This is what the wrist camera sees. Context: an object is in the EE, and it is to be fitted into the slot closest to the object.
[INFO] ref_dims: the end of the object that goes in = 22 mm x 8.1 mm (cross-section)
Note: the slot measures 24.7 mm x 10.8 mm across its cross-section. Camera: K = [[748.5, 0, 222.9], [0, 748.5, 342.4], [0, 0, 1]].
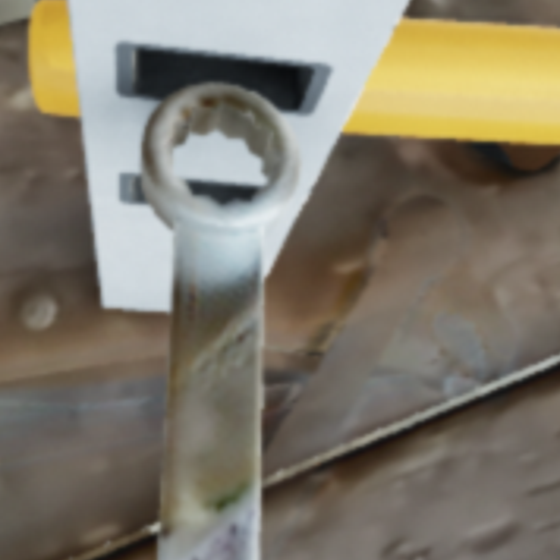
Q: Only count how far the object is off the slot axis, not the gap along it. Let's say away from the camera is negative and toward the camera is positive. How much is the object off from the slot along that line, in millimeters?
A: -3.5 mm
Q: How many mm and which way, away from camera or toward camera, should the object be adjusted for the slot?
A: 3.5 mm toward the camera.
